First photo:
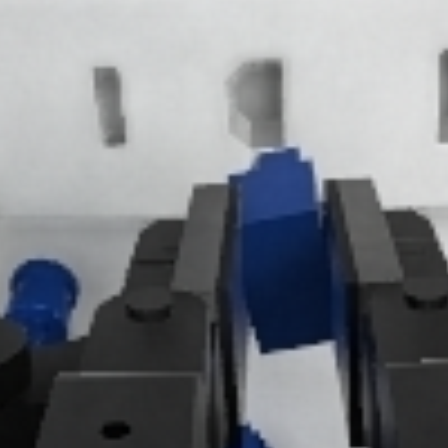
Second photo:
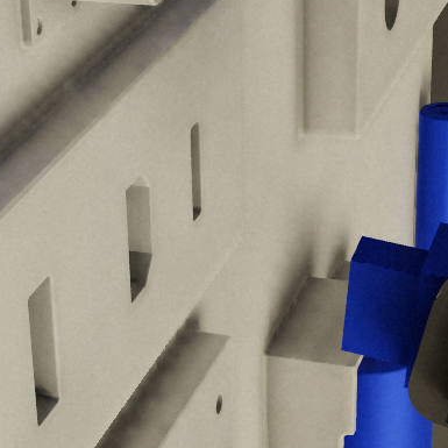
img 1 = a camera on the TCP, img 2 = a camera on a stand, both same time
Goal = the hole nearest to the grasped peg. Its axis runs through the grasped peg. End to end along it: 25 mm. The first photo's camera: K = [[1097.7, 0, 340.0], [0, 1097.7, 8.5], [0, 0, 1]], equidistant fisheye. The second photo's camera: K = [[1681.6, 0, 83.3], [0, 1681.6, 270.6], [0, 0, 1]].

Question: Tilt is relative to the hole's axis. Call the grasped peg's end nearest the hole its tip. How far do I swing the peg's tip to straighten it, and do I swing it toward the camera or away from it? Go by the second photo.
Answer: 2.9°, away from the camera

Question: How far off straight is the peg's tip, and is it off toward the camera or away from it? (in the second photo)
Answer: 2.9°, toward the camera

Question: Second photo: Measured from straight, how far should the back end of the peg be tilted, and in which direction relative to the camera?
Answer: 2.9°, toward the camera

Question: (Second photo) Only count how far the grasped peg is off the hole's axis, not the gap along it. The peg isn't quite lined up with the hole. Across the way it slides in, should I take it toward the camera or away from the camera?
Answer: away

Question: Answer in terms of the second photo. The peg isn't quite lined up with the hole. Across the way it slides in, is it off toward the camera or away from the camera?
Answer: toward

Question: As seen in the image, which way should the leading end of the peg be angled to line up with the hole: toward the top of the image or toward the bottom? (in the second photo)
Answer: bottom

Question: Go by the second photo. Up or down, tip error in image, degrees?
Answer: Up 6.1°

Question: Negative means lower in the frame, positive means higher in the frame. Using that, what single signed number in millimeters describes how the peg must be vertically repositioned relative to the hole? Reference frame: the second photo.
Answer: +4.4 mm
